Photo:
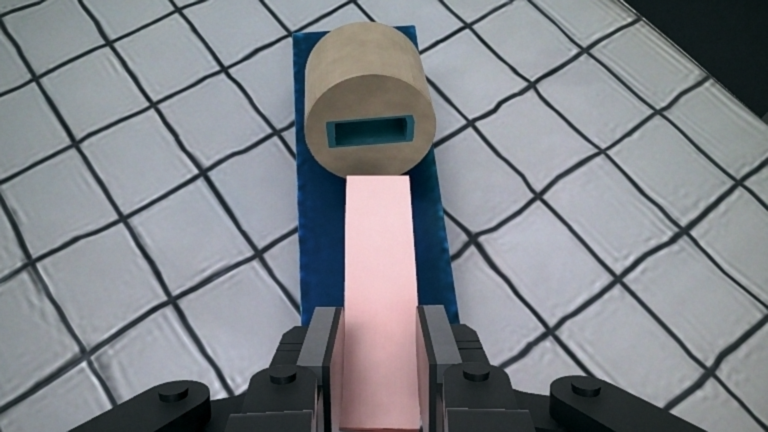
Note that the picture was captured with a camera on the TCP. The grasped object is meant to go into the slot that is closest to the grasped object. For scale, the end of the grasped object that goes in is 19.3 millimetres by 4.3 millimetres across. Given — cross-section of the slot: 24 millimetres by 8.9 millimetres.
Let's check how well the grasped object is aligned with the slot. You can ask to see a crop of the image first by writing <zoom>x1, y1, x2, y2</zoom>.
<zoom>110, 12, 530, 432</zoom>
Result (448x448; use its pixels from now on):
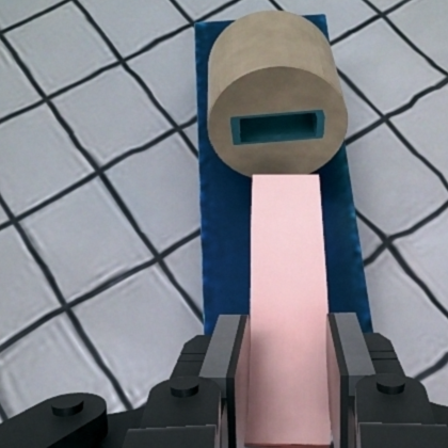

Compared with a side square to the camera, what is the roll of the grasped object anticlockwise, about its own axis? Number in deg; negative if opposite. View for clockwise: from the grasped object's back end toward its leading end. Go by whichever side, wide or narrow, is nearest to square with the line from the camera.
1

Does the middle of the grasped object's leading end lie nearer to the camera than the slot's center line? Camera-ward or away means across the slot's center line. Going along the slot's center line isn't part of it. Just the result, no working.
No

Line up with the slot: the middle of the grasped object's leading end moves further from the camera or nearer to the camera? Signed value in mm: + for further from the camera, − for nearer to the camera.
-2.3

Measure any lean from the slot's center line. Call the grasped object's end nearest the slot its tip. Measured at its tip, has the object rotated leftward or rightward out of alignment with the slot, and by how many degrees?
Rightward, 5°

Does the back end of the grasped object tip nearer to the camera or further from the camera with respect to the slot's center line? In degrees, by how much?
16° further

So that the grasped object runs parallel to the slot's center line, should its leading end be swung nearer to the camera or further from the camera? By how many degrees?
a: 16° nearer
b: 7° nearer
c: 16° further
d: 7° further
c
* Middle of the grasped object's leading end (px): [286, 177]
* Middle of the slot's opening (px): [278, 127]
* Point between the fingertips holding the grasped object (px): [288, 364]
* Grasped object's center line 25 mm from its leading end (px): [287, 255]
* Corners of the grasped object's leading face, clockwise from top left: [252, 174], [319, 173], [319, 180], [253, 181]
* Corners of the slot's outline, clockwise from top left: [237, 118], [317, 112], [317, 136], [240, 142]
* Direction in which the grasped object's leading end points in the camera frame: [-0.01, -0.86, 0.51]
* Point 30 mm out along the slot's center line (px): [286, 191]
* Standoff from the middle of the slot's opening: 21.3 mm
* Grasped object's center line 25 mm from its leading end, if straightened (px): [293, 239]
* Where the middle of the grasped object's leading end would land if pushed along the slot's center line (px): [280, 133]
